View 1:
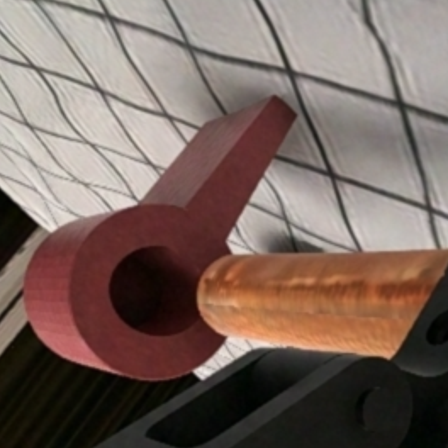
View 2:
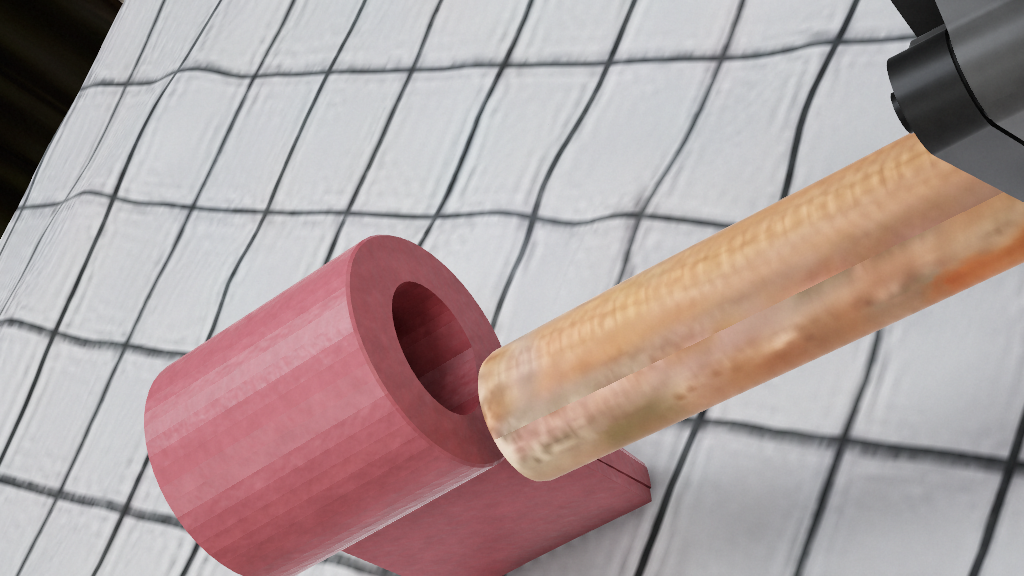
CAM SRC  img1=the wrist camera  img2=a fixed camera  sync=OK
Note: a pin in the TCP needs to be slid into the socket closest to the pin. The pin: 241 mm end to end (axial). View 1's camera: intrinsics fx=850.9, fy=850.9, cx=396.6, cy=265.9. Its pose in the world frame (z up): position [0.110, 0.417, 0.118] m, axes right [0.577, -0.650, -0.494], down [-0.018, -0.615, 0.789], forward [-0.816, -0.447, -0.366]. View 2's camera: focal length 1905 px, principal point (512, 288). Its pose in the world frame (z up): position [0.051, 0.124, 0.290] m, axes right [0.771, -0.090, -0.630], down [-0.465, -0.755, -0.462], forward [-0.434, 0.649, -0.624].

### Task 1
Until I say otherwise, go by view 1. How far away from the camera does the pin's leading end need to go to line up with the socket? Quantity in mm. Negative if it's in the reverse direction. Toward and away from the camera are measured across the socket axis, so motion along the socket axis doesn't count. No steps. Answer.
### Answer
-19.2
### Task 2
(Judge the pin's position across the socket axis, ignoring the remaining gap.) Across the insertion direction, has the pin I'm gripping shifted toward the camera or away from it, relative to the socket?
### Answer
It has shifted away from the camera.
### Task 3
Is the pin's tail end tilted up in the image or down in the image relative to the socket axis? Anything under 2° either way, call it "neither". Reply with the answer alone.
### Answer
neither
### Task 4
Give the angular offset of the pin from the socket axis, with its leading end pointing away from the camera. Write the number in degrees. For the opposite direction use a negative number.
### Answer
-3
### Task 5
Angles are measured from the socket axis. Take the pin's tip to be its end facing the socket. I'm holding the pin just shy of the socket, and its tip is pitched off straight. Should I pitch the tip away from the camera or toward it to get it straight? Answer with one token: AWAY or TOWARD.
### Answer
AWAY
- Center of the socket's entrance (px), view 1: (160, 291)
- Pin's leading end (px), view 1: (236, 295)
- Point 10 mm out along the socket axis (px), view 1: (173, 291)
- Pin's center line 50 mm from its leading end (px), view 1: (335, 300)
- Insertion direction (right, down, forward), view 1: [-0.58, 0.02, 0.82]
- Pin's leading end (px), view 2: (514, 419)
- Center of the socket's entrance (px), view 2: (437, 347)
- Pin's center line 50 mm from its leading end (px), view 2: (741, 307)
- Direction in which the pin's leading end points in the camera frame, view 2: [-0.79, 0.42, 0.45]
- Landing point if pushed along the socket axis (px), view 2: (480, 439)
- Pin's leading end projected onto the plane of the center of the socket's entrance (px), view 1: (224, 295)
